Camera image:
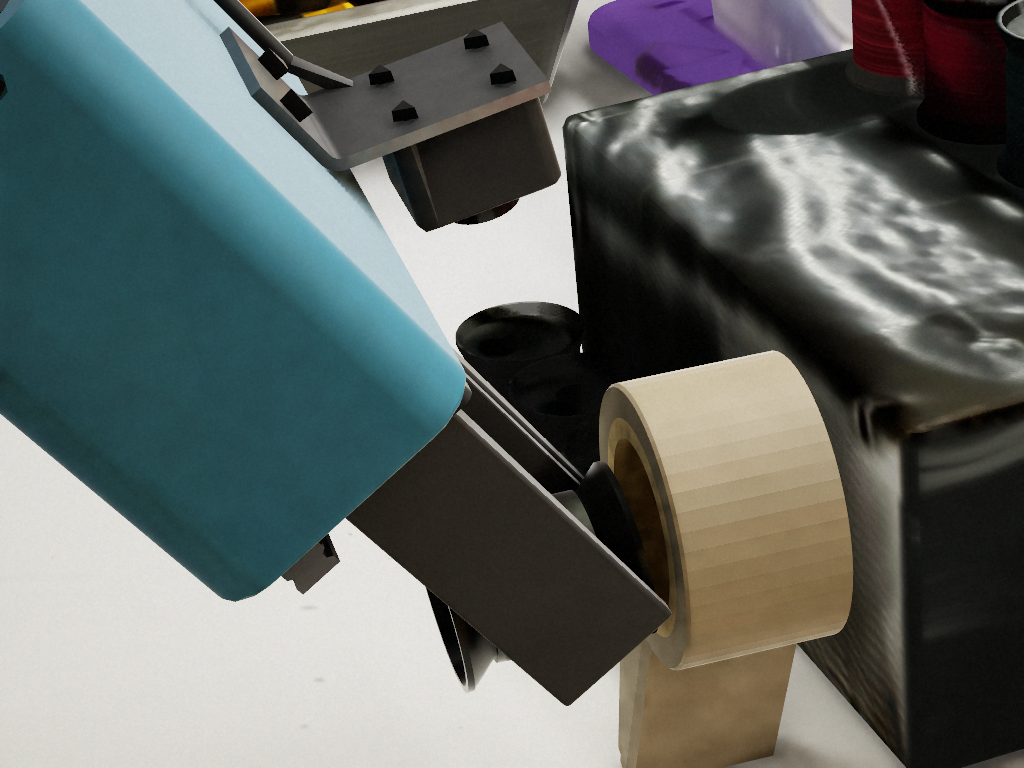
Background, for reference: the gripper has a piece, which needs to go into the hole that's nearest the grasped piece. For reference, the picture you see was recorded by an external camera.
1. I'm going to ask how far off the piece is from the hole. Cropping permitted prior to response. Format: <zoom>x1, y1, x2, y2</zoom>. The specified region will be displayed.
<zoom>300, 330, 730, 760</zoom>
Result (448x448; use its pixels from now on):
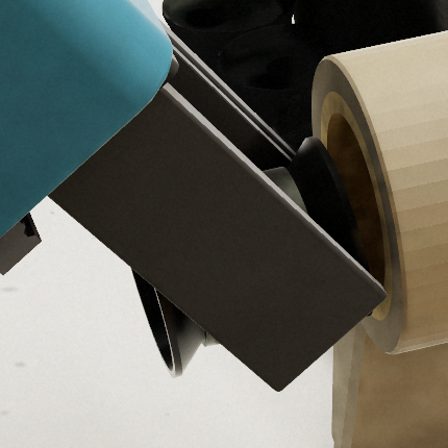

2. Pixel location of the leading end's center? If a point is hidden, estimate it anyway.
(341, 225)

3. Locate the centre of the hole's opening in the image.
(355, 205)

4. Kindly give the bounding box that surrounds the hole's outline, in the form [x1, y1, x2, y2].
[327, 113, 385, 299]

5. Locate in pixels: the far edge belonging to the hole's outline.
(335, 210)

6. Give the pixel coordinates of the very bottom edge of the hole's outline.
(376, 299)

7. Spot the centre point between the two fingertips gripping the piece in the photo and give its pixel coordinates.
(291, 273)

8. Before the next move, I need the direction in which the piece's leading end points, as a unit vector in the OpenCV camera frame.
[0.95, -0.29, 0.14]

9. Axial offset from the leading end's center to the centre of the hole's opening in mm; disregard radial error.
4 mm

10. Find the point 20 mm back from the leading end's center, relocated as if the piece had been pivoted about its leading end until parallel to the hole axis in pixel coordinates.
(224, 251)

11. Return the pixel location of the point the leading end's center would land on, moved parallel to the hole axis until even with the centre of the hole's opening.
(361, 221)

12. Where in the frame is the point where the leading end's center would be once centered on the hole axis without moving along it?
(334, 210)

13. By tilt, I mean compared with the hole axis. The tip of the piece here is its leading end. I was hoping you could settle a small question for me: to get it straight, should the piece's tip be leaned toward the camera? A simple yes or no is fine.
No

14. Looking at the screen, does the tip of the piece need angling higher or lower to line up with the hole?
Lower

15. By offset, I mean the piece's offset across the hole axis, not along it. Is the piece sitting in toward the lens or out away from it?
in

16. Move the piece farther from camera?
Yes
